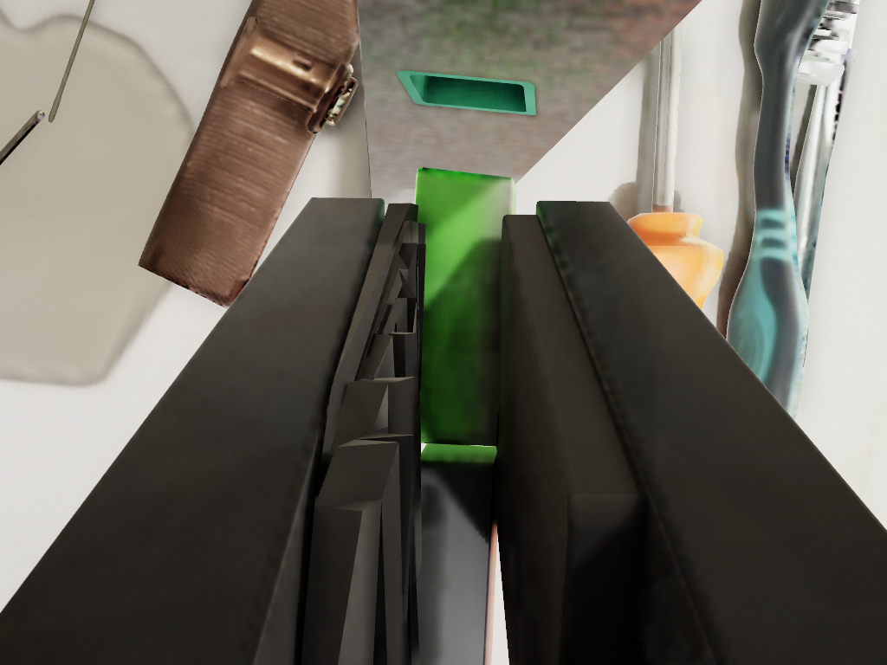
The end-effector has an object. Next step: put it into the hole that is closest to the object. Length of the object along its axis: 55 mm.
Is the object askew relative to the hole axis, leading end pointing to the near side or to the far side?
far side

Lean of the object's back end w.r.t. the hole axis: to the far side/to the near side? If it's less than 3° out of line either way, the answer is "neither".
near side

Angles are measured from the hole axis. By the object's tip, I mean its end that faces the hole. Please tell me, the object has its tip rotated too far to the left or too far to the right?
Too far to the left.

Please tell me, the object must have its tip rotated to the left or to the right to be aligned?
To the right.
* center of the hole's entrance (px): (471, 94)
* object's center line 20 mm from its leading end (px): (459, 384)
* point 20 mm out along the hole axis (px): (456, 304)
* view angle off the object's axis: 76°
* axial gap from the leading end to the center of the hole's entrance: 7.6 mm
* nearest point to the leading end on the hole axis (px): (465, 173)
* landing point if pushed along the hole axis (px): (474, 95)
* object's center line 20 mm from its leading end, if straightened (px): (453, 383)
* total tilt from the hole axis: 5°
